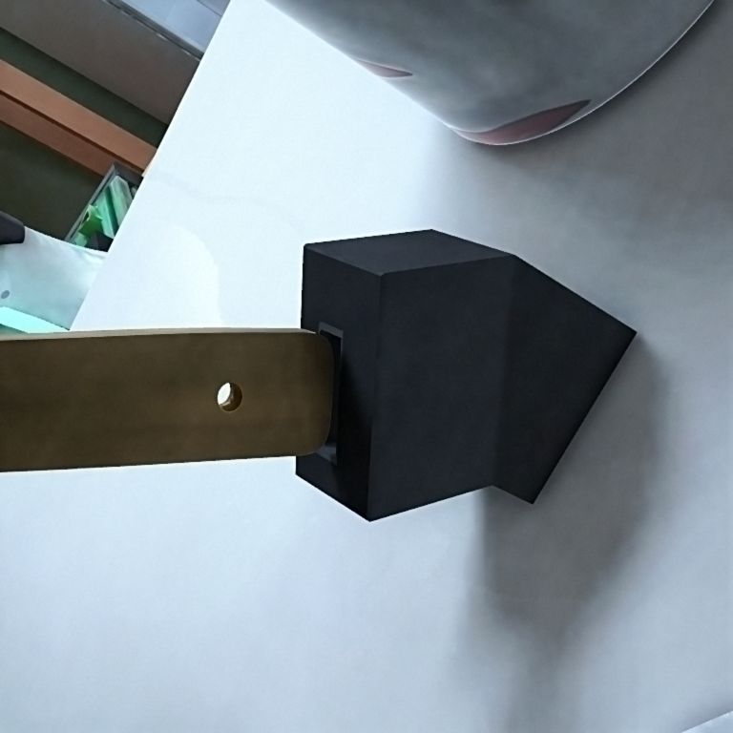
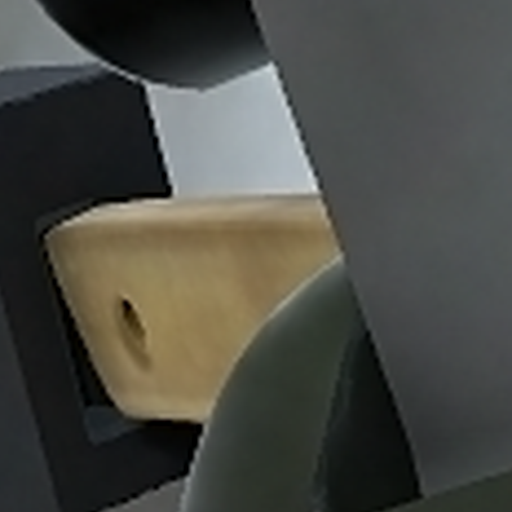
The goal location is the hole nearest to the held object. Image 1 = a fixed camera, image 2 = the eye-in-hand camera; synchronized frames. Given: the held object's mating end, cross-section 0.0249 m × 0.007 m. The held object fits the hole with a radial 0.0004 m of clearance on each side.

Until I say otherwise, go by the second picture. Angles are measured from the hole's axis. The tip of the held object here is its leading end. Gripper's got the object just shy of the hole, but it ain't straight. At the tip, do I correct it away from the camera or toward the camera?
Toward
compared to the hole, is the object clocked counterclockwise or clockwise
counterclockwise
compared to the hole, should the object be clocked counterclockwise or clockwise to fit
clockwise
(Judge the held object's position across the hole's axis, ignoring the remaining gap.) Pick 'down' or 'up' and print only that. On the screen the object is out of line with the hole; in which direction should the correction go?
down
